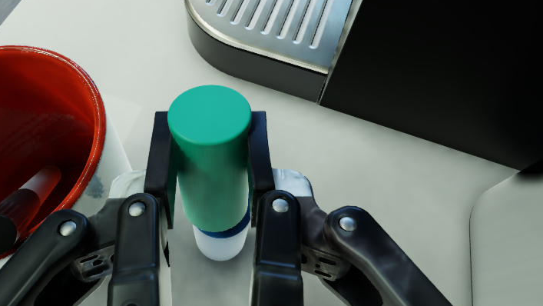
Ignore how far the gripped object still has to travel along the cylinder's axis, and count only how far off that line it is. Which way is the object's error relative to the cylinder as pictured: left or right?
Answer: Left

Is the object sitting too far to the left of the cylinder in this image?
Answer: Yes

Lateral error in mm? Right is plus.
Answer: -3 mm

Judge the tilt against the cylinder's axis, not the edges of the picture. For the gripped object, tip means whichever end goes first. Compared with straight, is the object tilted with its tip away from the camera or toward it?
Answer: It's tilted with its tip toward the camera.

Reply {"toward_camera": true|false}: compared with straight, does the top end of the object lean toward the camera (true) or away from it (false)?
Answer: {"toward_camera": false}

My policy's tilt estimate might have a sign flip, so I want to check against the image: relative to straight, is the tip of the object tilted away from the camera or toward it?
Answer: The tip is tilted toward the camera.
